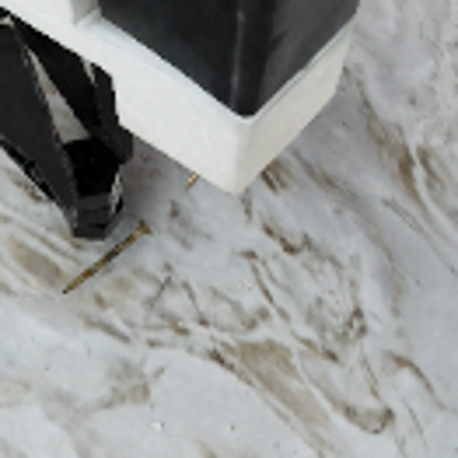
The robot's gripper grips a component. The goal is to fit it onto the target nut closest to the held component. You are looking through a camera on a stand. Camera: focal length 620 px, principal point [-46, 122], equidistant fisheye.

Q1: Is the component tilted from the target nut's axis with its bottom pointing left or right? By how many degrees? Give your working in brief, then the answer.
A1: Bottom at [86, 182]
10 mm back along its center line: [86, 168]
If it were straight, that would be at [85, 167]
The difference has a component of 0.8 px right
At about 3.07 px/mm, that's 0.8 / 3.07 = 0.3 mm
Its top leans asin(0.3 / 10) = 2° that way, so its bottom points left
Answer: 2° left
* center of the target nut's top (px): [87, 183]
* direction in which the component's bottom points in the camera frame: [0.19, 0.51, 0.84]
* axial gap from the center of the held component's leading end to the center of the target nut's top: 2.5 mm
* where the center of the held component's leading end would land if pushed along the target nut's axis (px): [86, 185]
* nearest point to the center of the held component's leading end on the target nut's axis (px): [87, 180]
